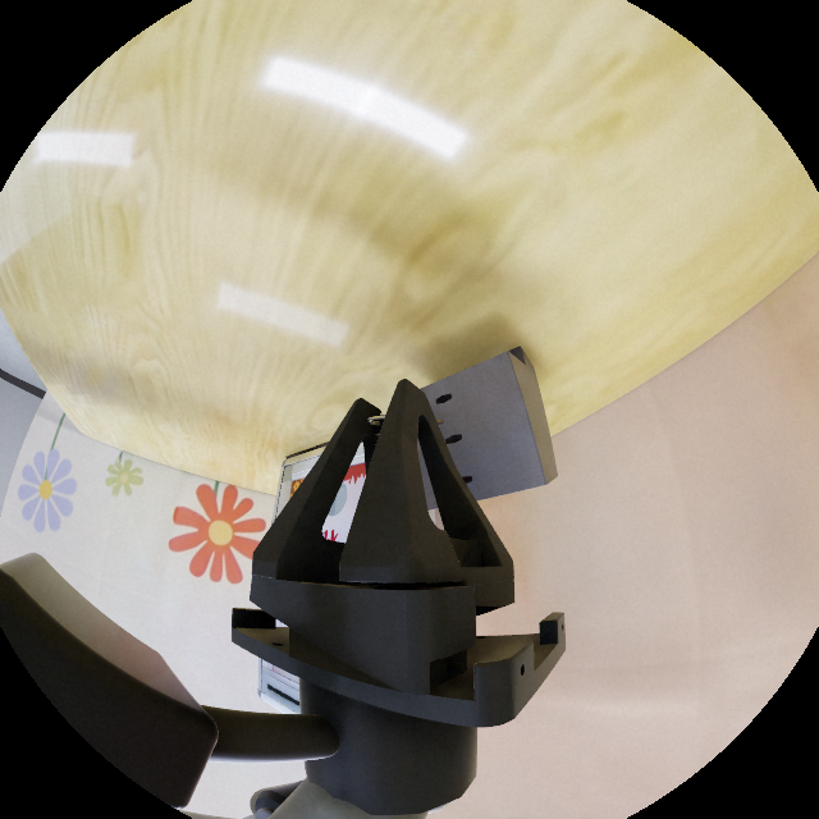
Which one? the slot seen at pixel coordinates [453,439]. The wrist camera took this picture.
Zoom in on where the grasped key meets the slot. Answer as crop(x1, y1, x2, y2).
crop(370, 350, 500, 480)
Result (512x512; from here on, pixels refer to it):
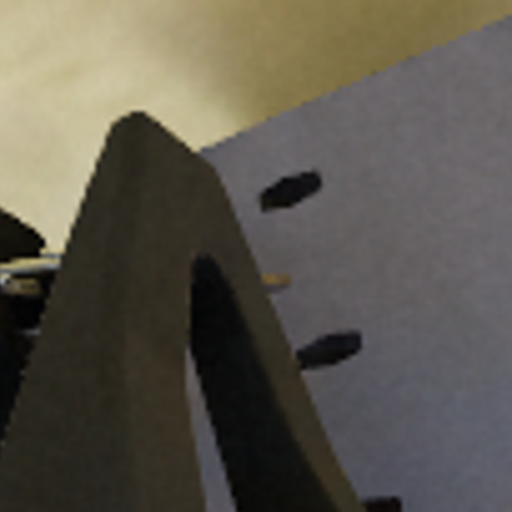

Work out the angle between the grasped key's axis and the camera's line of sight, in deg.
28.9 degrees

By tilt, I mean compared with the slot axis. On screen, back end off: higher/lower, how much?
Lower, 3.1°

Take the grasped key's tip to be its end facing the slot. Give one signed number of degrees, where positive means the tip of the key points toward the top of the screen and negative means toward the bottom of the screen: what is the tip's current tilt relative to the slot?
3.1

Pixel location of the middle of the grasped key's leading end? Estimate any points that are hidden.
(285, 284)

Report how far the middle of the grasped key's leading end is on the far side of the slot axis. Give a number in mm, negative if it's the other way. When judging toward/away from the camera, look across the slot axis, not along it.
+3.0

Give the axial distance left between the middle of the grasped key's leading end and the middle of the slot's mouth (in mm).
7.6 mm

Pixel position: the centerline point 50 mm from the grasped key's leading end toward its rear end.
(33, 287)

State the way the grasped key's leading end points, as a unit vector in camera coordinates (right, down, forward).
[0.57, 0.03, 0.82]

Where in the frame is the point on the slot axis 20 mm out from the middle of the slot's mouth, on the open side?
(252, 349)

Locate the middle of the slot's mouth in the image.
(329, 350)
